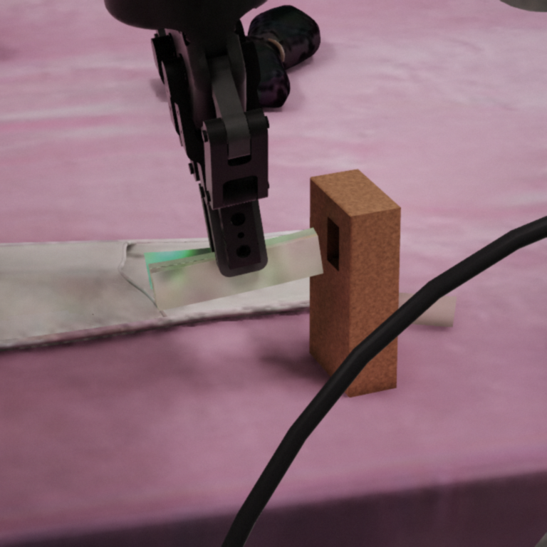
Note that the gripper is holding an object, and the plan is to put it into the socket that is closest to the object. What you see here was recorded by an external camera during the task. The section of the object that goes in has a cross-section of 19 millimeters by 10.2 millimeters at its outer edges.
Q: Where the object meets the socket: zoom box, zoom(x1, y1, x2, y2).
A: zoom(130, 170, 360, 400)
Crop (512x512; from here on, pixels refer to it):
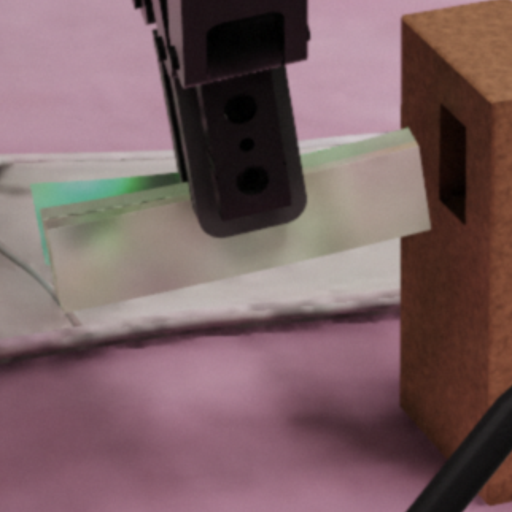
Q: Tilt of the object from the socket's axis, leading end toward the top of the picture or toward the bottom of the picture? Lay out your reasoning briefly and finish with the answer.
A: Leading end at (419, 178)
50 mm back along its center line: (178, 231)
If it were straight, that would be at (187, 220)
The difference has a component of 9.0 px toward the bottom of the picture
At about 5.01 px/mm, that's 9.0 / 5.01 = 1.8 mm
Its back end leans asin(1.8 / 50) = 2° that way, so its leading end points toward the top of the picture
Final answer: up
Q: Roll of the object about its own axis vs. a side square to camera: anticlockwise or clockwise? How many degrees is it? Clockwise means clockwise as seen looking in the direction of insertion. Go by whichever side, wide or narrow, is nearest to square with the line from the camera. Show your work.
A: Across its leading end, its midline runs from (413, 136) to (426, 219)
Square to the camera, that would run from (409, 132) to (430, 224)
So it's rolled about 27° clockwise
Final answer: clockwise, 27°
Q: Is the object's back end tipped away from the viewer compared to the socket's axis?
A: yes
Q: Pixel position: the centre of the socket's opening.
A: (452, 163)
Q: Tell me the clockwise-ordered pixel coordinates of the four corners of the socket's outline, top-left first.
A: (439, 101), (466, 127), (465, 225), (439, 199)
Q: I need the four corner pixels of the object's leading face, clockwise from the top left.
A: (408, 126), (418, 146), (431, 229), (420, 209)
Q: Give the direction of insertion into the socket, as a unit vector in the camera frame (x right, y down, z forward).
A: [0.93, -0.17, 0.34]
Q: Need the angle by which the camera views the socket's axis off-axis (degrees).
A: 69°
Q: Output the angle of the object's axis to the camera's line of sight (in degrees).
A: 82°
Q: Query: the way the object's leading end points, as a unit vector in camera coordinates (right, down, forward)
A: [0.97, -0.21, 0.11]
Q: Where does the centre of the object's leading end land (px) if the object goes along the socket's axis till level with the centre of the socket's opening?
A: (452, 172)
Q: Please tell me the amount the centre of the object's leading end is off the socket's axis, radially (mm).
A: 1.8 mm
